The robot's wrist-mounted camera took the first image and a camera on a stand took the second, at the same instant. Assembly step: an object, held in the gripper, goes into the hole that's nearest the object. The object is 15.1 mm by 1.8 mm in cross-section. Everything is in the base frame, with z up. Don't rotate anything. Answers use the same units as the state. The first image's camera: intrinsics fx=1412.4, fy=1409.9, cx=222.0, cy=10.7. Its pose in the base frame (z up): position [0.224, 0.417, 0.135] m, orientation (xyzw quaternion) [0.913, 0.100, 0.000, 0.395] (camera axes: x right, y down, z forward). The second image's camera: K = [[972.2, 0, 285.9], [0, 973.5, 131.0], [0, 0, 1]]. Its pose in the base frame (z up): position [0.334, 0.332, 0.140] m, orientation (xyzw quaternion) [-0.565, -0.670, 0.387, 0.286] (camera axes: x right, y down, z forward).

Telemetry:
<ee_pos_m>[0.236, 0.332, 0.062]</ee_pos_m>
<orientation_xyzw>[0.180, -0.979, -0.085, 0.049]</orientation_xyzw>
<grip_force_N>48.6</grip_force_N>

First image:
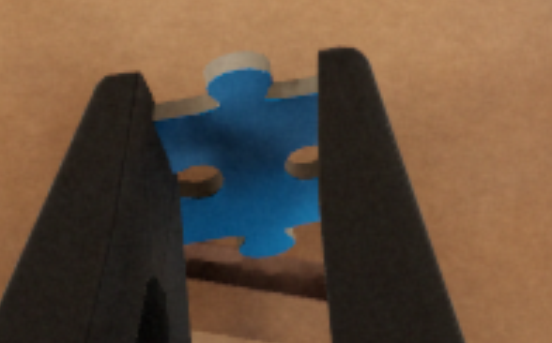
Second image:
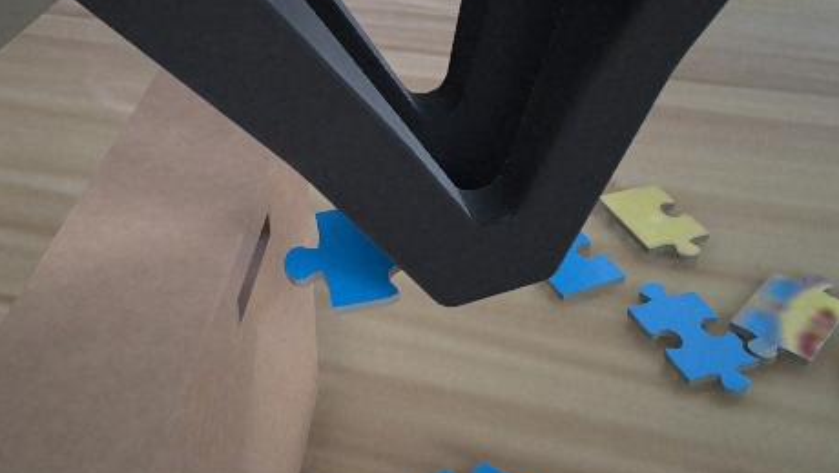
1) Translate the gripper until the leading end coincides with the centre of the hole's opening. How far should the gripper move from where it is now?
[0.000, -0.004, 0.000]
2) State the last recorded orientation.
[0.180, -0.979, -0.085, 0.049]
